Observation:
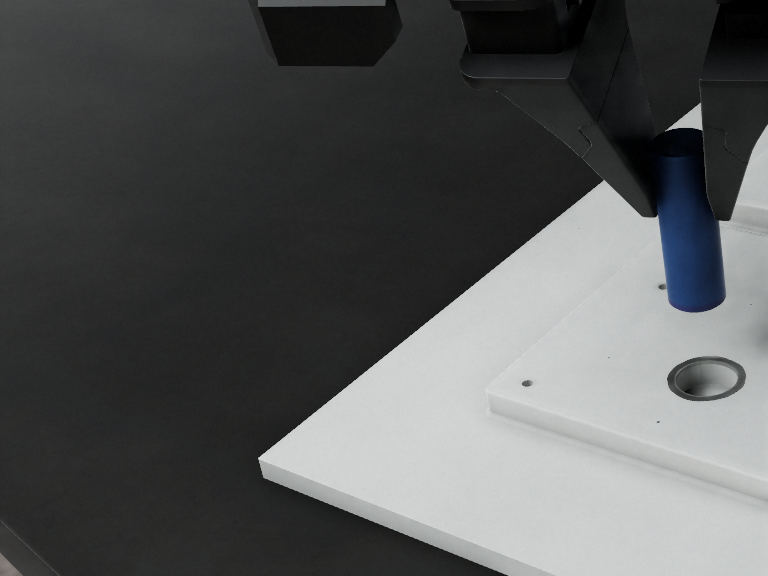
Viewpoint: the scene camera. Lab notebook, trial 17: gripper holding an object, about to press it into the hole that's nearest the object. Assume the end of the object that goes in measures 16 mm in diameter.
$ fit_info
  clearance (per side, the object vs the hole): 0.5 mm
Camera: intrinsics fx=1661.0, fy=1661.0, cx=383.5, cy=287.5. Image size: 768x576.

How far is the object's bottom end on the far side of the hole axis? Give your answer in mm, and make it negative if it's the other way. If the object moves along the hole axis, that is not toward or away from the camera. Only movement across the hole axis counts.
7.6
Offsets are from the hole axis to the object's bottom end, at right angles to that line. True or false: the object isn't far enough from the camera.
False
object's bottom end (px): [697, 297]
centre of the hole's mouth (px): [706, 378]
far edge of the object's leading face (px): [695, 282]
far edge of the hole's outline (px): [704, 361]
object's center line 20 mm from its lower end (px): [691, 236]
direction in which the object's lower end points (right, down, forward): [0.18, 0.84, 0.52]
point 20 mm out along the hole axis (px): [700, 318]
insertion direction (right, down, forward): [0.17, 0.85, 0.50]
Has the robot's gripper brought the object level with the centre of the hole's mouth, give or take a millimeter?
no
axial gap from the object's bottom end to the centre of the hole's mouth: 22.1 mm
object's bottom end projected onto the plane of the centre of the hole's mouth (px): [703, 363]
